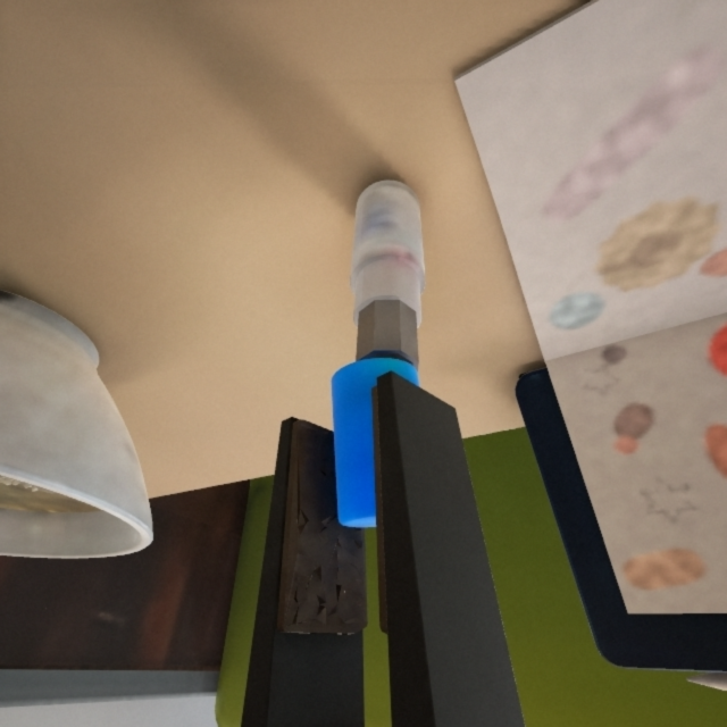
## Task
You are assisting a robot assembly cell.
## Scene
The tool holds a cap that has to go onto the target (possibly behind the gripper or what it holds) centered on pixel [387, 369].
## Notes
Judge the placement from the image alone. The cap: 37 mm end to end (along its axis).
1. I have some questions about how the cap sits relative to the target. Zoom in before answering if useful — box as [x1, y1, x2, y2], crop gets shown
[300, 280, 440, 420]
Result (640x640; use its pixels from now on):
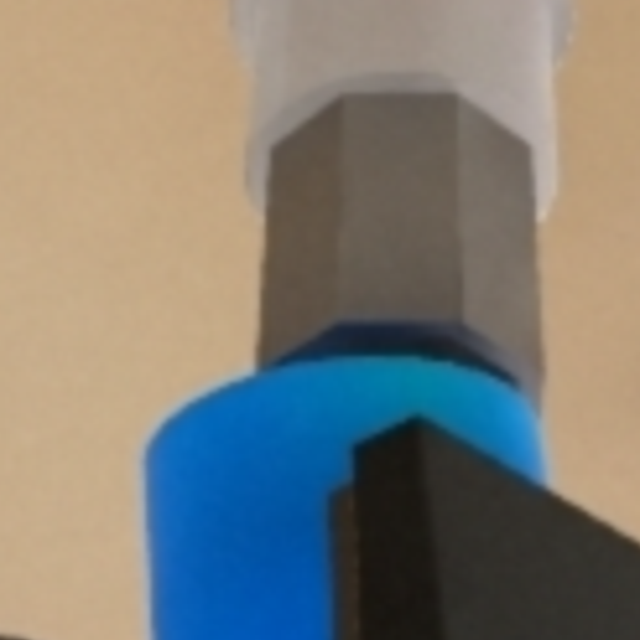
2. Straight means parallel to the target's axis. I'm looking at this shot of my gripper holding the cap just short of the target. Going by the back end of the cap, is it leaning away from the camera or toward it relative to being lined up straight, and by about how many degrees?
Away from the camera, 9°
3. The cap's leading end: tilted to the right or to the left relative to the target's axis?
left
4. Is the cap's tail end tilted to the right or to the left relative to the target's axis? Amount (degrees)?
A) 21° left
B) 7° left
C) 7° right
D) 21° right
C
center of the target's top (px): (399, 409)
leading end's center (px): (340, 450)
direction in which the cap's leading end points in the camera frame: [-0.08, -0.88, 0.47]
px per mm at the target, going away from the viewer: 9.3
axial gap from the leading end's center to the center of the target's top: 0.42 cm
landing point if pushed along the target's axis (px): (342, 395)
